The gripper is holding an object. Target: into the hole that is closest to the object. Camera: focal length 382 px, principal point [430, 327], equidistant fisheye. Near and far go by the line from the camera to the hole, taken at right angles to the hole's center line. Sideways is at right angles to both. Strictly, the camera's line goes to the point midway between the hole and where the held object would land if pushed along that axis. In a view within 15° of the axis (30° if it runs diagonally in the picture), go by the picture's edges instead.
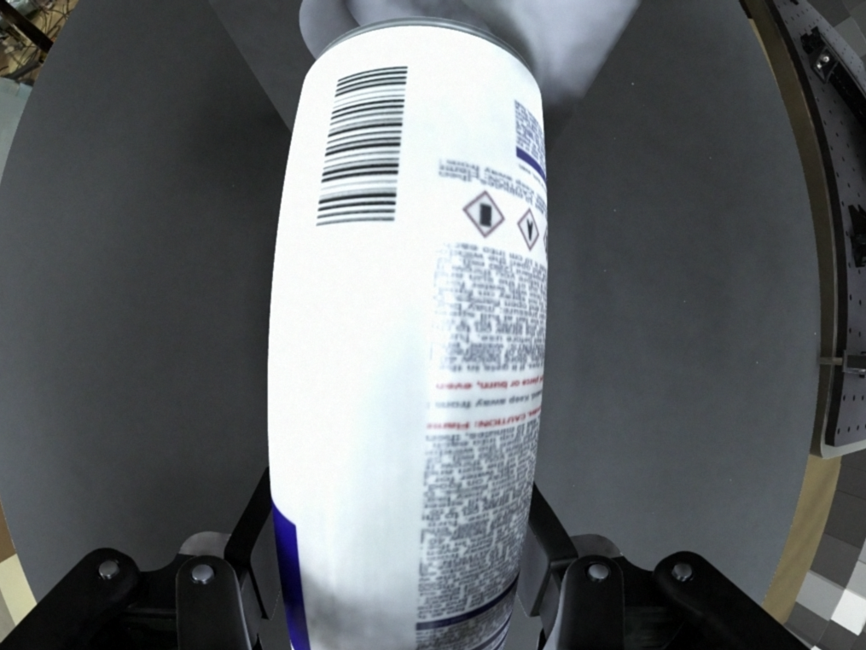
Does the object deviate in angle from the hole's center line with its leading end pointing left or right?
Left
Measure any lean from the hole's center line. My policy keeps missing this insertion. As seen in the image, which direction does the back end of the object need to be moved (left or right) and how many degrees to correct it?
Left, 19 degrees
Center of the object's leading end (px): [422, 93]
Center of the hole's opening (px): [397, 56]
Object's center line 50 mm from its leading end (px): [410, 280]
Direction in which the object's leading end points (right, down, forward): [0.05, -1.00, 0.02]
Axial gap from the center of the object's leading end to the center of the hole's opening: 9.9 mm
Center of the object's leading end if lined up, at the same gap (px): [381, 80]
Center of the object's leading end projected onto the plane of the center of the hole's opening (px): [436, 68]
